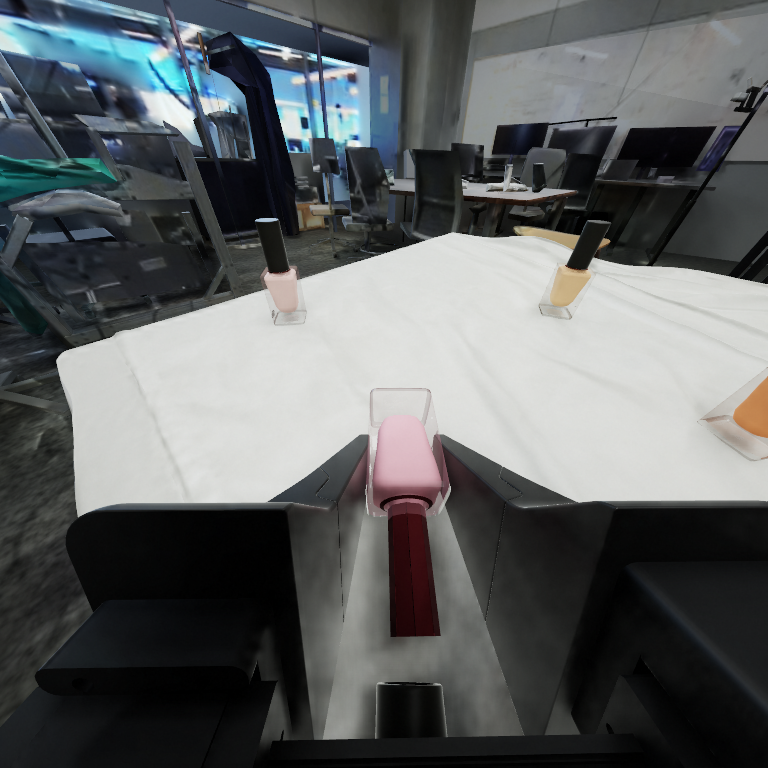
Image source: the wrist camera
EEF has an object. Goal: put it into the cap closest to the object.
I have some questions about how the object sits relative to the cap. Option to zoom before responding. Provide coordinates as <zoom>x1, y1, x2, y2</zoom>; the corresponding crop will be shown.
<zoom>190, 400, 530, 740</zoom>
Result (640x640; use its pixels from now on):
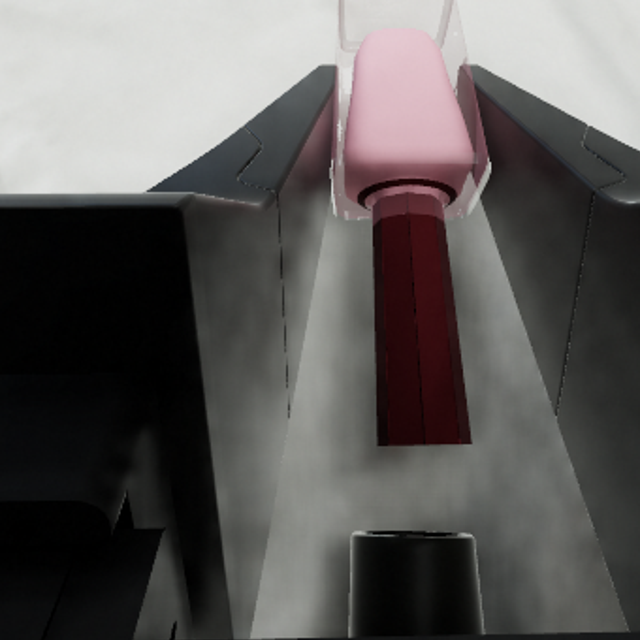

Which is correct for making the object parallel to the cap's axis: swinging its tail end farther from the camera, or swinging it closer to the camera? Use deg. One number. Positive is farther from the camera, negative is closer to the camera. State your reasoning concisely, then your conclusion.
Leading end at (424, 445)
50 mm back along its center line: (400, 108)
If it were straight, that would be at (405, 115)
The difference has a component of 7.4 px closer to the camera
At about 2.56 px/mm, that's 7.4 / 2.56 = 2.9 mm
Its tail end leans asin(2.9 / 50) = 3° that way, so its leading end points farther from the camera
Answer: +3

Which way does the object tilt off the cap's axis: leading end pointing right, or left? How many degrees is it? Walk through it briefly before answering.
Leading end at (424, 445)
50 mm back along its center line: (400, 108)
If it were straight, that would be at (405, 115)
The difference has a component of 5.0 px left
At about 4.72 px/mm, that's 5.0 / 4.72 = 1.1 mm
Its tail end leans asin(1.1 / 50) = 1° that way, so its leading end points right
Answer: 1° right

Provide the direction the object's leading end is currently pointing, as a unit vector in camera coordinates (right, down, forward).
[0.01, 0.71, -0.71]

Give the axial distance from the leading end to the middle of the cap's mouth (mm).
8.1

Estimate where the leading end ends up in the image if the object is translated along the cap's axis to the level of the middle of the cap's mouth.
(429, 537)

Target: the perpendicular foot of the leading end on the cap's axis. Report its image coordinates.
(409, 450)
